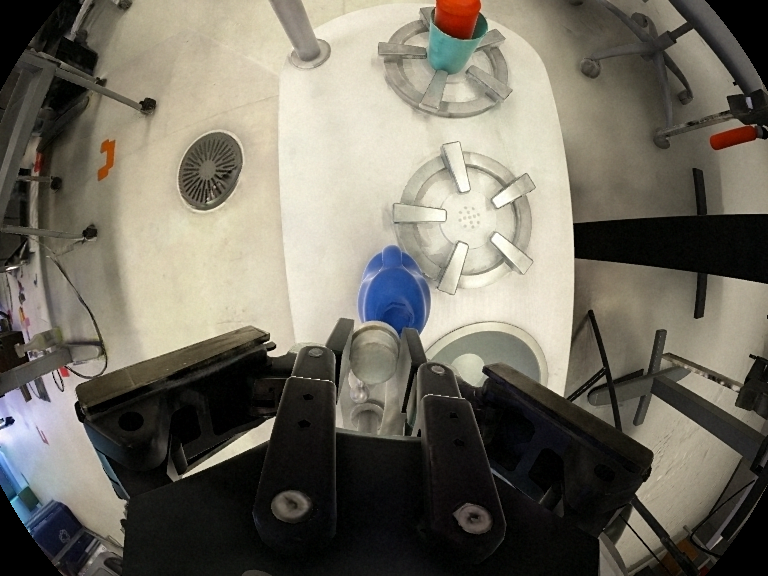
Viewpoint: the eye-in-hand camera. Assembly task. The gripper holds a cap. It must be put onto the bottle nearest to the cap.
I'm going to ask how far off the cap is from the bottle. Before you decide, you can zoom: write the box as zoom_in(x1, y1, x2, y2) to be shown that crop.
zoom_in(330, 250, 460, 380)
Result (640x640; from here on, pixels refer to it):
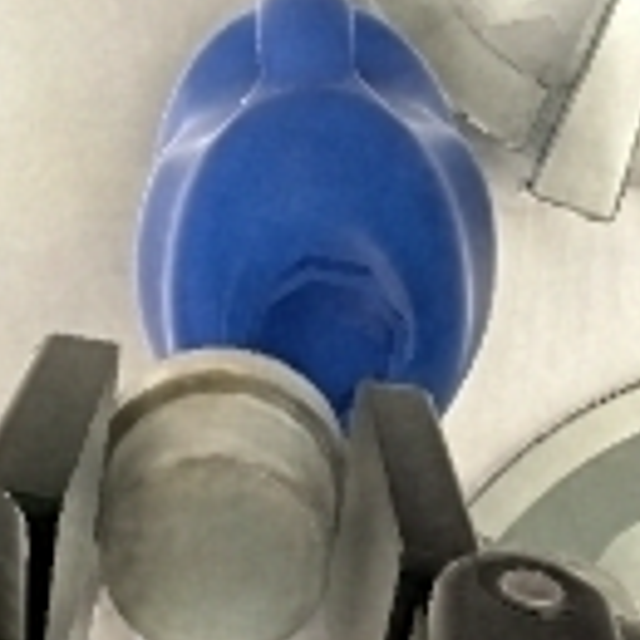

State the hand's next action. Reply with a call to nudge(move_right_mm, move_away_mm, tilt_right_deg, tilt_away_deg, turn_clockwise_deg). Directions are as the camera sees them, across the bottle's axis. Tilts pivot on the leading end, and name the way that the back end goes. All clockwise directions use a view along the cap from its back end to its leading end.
nudge(11.1, -3.8, -1, 0, 0)

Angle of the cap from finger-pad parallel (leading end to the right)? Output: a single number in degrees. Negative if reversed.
1
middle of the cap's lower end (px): [220, 468]
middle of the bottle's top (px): [325, 349]
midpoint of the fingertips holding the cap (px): [223, 458]
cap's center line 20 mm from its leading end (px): [215, 546]
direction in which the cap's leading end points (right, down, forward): [-0.01, -0.14, 0.99]
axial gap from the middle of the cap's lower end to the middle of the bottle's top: 31.3 mm
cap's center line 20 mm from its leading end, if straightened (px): [210, 547]
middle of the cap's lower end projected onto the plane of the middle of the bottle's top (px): [230, 379]
